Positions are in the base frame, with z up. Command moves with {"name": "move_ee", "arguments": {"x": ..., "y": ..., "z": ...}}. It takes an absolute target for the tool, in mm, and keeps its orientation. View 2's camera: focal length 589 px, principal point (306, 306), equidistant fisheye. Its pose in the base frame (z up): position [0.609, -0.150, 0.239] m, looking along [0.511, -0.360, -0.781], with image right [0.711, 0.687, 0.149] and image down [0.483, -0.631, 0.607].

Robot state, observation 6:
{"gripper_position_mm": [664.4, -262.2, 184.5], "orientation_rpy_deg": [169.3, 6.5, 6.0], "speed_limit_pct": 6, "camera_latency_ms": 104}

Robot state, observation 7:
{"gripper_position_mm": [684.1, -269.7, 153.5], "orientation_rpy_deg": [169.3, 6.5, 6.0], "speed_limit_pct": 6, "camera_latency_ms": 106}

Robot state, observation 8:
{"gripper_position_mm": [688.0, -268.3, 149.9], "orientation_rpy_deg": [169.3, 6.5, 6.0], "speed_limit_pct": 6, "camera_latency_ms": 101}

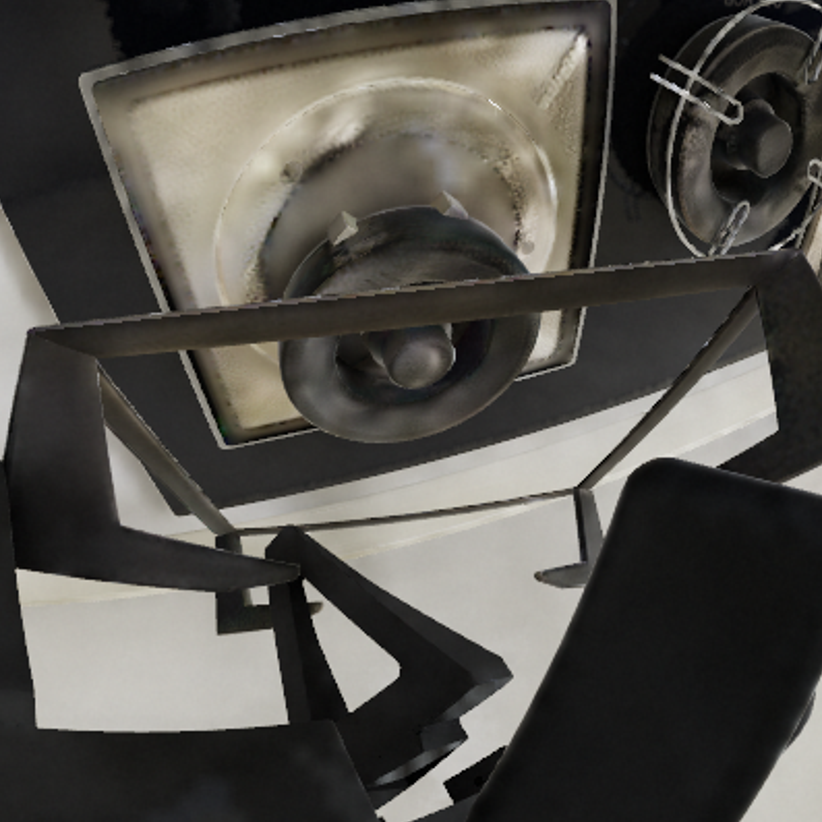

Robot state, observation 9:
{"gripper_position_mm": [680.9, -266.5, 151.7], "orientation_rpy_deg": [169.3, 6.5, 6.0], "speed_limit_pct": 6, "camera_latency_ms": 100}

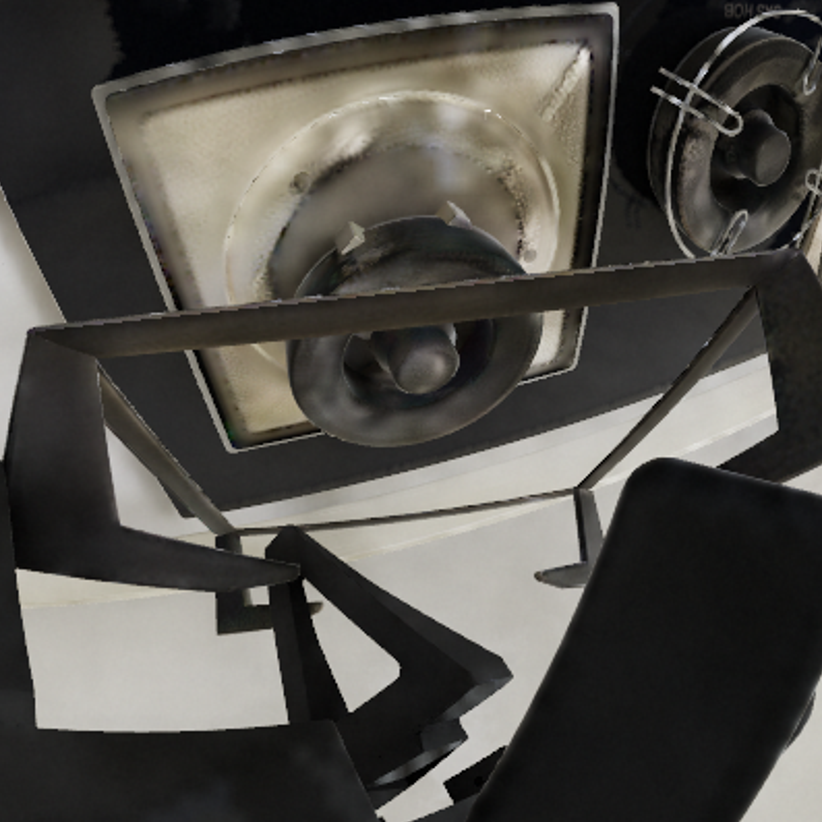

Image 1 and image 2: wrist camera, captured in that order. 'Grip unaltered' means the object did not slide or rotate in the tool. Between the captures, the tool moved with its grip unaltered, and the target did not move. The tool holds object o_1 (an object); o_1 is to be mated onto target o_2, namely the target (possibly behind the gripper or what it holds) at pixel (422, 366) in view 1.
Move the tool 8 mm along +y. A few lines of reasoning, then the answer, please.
Now at [680.9, -266.5, 151.7]
Move by [0.0, 8.0, 0.0]
x: 680.9 + 0.0 = 680.9
y: -266.5 + 8.0 = -258.5
z: 151.7 + 0.0 = 151.7
Answer: {"name": "move_ee", "arguments": {"x": 680.9, "y": -258.5, "z": 151.7}}

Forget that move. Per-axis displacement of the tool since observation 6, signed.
[16.5, -4.3, -32.8]
